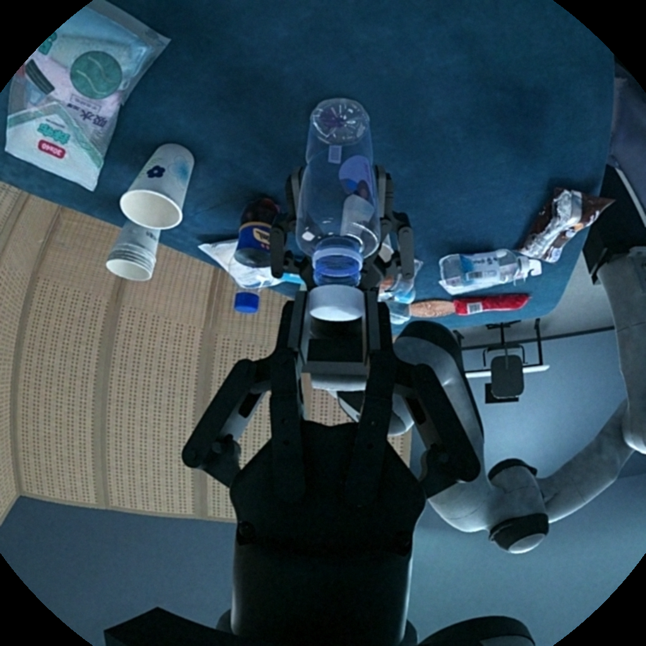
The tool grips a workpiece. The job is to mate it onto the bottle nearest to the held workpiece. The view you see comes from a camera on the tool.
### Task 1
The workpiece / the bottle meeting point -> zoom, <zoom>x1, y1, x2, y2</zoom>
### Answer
<zoom>290, 240, 390, 340</zoom>
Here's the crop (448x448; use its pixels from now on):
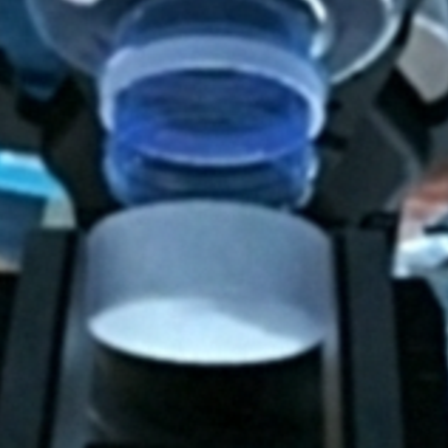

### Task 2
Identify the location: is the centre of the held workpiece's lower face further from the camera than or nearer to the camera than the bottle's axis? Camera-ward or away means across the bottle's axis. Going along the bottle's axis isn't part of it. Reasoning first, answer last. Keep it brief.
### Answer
Leading end at [209, 245], bottle at [209, 189]
Gap along the axis ≈ 10.6 mm
Pushed straight on, it lands at [211, 171]
Its miss has a component of 18.1 px nearer to the camera
Scale that way ≈ 2.98 px/mm
Offset = 18.1 / 2.98 = 6.1 mm
So: nearer

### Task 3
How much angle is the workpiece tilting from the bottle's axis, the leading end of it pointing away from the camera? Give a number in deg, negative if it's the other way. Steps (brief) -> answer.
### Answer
If it were straight, the workpiece would be seen about 69° from end-on
It's seen about 70° from end-on
Its rear end leans 70 - 69 = 1° further from the camera, so its leading end points nearer to the camera
So: -1

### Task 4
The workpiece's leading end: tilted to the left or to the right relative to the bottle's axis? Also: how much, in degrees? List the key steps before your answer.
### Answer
Leading end at [209, 245]
10 mm back along its center line: [207, 319]
If it were straight, that would be at [207, 318]
The difference has a component of 0.1 px to the left
At about 7.85 px/mm, that's 0.1 / 7.85 = 0.0 mm
Its rear end leans asin(0.0 / 10) = 0° that way
So: 0°

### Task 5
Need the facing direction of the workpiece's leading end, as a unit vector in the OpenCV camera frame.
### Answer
[0.05, -0.97, 0.24]

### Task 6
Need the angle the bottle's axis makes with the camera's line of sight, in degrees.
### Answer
66°

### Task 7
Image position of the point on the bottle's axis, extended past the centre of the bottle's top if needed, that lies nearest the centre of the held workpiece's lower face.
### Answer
[207, 261]
